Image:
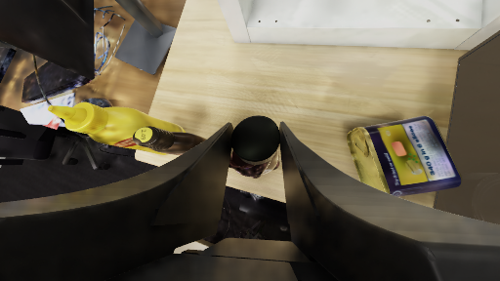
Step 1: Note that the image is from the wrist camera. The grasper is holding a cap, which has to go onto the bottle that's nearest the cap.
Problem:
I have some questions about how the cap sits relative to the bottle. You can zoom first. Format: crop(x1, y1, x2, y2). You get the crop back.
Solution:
crop(220, 90, 340, 210)
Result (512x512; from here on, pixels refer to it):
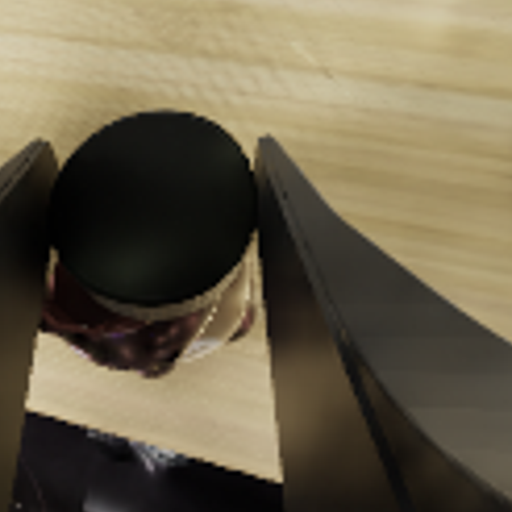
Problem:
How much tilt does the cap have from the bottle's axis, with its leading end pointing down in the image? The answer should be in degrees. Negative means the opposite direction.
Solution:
+2.6
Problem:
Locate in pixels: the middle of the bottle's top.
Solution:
(87, 257)
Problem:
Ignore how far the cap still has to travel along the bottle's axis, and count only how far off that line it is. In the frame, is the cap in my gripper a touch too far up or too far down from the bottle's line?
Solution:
up
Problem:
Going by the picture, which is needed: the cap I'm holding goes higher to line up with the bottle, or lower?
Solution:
lower
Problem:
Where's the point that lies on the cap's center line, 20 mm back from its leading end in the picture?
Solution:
(148, 198)
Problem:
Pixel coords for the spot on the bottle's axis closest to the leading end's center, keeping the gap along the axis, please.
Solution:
(71, 250)
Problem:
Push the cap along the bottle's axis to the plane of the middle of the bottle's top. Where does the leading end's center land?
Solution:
(166, 234)
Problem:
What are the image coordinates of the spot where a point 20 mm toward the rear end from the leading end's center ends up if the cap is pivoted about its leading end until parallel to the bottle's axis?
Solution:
(134, 204)
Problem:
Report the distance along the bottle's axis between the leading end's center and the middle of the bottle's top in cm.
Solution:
Can't tell exactly at this size: probably 0.80 to 2.40 cm. A closer look would settle it.
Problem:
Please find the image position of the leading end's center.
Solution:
(156, 225)
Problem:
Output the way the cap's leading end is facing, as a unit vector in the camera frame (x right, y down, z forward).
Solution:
[0.10, 0.24, 0.97]
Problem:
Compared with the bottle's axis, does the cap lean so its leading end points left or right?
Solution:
left
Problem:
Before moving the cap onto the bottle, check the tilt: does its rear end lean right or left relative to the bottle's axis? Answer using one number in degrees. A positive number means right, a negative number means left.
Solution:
+7.3
